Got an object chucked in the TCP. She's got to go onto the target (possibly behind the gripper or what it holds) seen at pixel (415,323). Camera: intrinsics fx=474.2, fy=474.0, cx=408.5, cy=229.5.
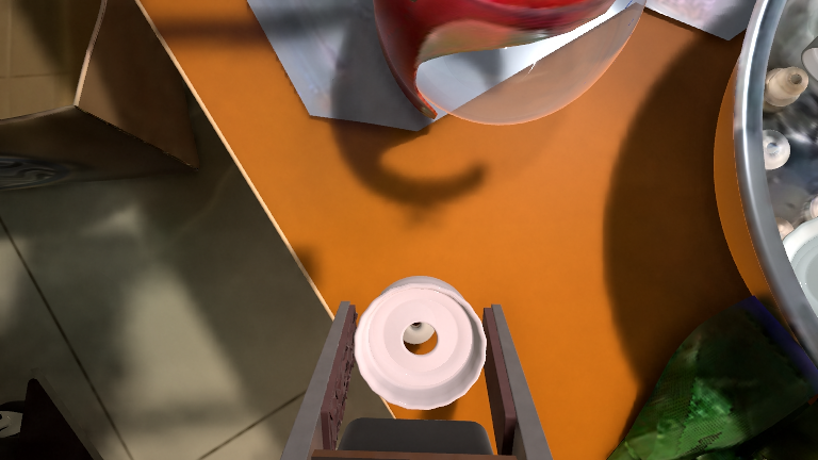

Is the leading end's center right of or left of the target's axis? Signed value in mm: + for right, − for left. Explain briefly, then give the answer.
Leading end at (420, 326), target at (415, 323)
Gap along the axis ≈ 5.9 mm
Pushed straight on, it lands at (420, 324)
Its miss has a component of 5.4 px right
Scale that way ≈ 2.41 px/mm
Offset = 5.4 / 2.41 = 2.2 mm
Answer: 2.2
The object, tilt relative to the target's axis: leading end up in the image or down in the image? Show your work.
Leading end at (420, 326)
20 mm back along its center line: (419, 344)
If it were straight, that would be at (419, 332)
The difference has a component of 12.3 px down in the image
At about 2.82 px/mm, that's 12.3 / 2.82 = 4.4 mm
Its back end leans asin(4.4 / 20) = 13° that way, so its leading end points up in the image
Answer: Up
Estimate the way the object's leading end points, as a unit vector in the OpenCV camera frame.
[0.04, -0.14, 0.99]
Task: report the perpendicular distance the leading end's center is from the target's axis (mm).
2.3 mm
